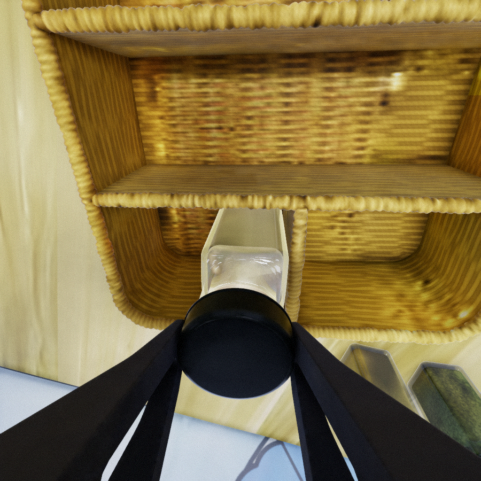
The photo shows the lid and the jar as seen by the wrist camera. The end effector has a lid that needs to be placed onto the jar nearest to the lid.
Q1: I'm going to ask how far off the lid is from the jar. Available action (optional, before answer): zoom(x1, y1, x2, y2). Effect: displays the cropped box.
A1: zoom(130, 230, 320, 420)
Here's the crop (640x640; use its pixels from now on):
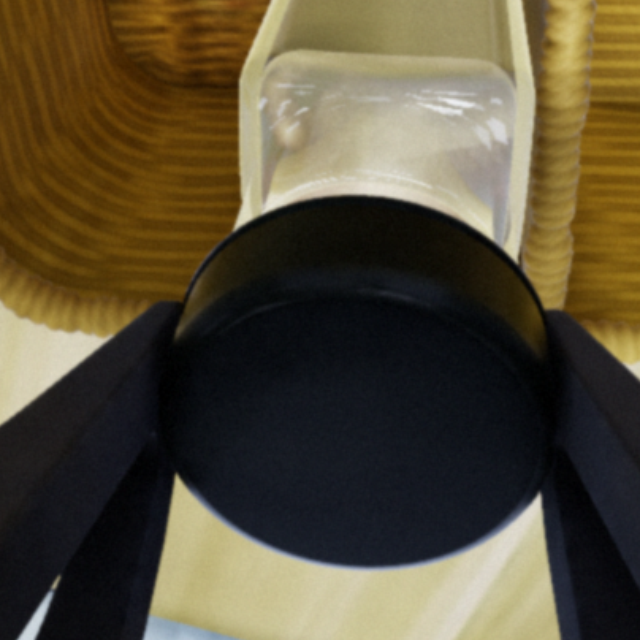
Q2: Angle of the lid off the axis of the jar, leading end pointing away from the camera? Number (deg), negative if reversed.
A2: 4
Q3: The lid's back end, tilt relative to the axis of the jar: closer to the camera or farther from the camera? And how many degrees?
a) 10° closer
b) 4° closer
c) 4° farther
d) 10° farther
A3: b
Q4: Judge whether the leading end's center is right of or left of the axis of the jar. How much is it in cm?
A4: 0.02 cm left
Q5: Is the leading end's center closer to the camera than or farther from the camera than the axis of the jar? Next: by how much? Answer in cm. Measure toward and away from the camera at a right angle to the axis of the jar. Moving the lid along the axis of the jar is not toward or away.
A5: 0.02 cm farther
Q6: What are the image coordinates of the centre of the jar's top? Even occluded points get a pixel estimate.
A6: (371, 289)
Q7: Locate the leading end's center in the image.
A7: (363, 348)
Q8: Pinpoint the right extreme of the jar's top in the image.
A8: (519, 306)
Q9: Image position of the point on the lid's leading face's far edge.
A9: (349, 478)
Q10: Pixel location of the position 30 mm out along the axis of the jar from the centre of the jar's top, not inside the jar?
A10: (347, 507)
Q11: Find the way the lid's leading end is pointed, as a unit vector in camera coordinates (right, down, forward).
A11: [0.07, -0.41, 0.91]
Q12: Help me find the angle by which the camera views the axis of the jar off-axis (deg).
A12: 44
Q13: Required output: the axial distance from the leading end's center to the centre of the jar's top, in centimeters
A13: 0.96
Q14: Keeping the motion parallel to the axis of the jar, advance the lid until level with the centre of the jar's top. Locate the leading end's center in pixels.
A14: (370, 290)
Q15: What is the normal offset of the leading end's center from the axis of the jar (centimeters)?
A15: 0.03
